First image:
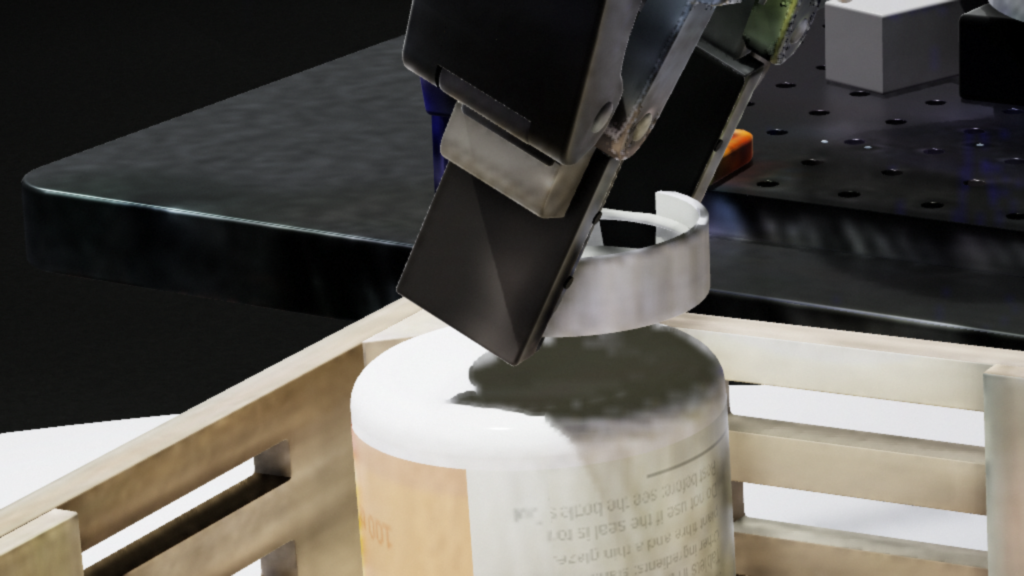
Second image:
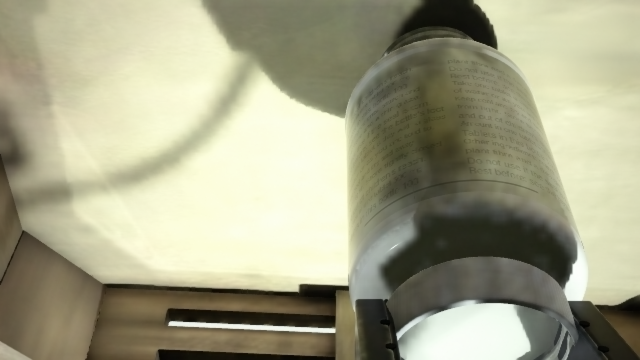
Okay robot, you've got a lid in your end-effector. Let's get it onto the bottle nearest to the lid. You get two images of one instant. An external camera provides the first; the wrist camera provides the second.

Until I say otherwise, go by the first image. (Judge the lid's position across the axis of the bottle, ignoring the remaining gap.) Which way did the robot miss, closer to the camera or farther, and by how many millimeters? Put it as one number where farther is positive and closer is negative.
-2.1 mm

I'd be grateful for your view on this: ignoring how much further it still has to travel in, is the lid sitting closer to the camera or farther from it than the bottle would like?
closer

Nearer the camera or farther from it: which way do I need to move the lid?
Farther from it.

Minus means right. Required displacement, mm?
6.4 mm

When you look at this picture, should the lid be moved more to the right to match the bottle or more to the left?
left

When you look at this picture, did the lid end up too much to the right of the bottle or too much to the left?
right
